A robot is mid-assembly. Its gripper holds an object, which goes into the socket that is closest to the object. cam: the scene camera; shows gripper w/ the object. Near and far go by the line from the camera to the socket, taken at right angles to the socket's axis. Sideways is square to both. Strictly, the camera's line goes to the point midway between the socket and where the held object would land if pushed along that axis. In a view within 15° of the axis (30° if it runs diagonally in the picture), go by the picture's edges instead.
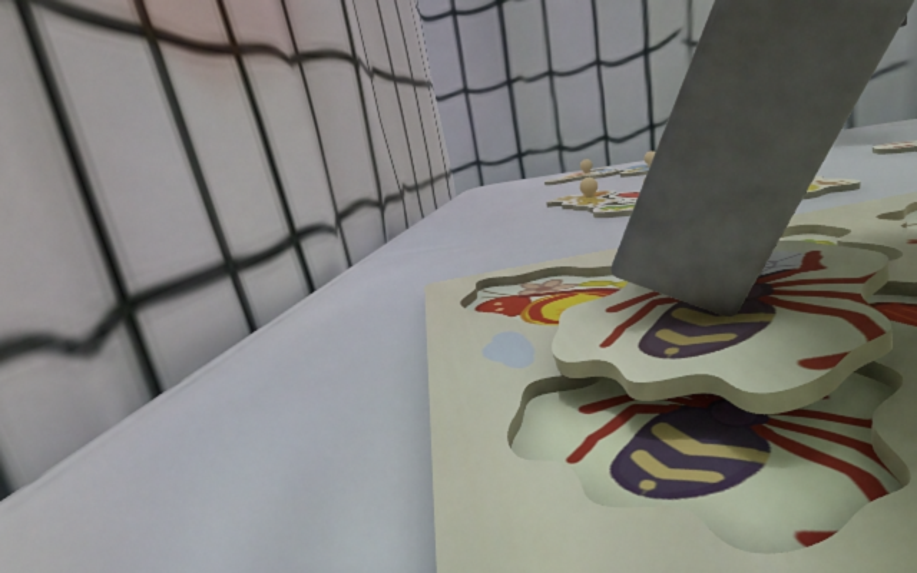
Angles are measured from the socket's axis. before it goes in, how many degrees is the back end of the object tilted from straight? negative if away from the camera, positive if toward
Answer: +5°
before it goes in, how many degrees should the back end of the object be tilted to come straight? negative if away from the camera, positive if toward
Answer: -5°
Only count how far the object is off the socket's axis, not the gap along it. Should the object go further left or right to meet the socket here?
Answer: left
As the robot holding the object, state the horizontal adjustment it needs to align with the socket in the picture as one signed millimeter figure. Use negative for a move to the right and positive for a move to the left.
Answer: +3.8 mm
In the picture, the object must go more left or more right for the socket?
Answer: More left
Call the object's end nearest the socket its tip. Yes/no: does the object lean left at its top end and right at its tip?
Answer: yes
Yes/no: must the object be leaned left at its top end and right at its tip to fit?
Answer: no
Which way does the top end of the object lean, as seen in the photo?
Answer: Left
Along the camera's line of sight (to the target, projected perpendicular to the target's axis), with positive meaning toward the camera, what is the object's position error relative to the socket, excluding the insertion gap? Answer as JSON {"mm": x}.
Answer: {"mm": -20.1}
